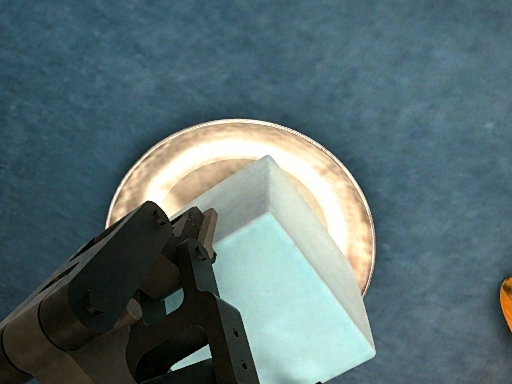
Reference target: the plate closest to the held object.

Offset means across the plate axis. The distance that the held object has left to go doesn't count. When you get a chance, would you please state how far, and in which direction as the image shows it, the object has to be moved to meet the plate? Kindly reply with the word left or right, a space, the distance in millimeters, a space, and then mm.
left 6.1 mm

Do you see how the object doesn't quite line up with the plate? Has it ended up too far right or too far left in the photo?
It's ended up too far right.

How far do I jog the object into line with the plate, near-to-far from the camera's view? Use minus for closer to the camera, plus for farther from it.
+7.4 mm

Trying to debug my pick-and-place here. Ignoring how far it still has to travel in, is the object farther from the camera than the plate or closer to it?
Closer

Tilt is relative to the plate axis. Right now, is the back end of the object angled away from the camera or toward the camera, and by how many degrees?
Away from the camera, 3 degrees
